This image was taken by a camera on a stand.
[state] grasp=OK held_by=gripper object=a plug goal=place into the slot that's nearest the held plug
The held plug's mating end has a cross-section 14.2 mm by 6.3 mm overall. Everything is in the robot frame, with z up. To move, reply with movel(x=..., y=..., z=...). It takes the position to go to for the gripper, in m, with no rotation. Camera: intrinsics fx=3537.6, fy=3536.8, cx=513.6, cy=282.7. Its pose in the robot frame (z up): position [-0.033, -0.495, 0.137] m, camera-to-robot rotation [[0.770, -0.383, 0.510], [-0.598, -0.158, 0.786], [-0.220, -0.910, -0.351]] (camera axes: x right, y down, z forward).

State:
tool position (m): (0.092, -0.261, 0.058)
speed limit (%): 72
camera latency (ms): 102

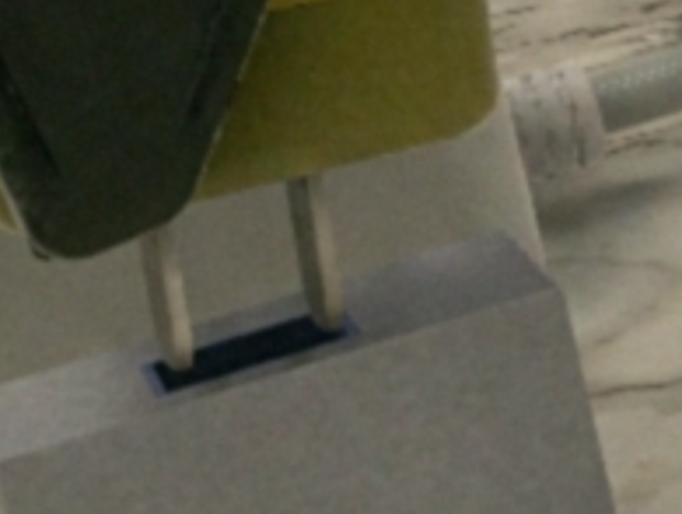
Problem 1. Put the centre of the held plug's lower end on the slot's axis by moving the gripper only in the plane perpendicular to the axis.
movel(x=0.093, y=-0.259, z=0.058)
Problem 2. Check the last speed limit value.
72%
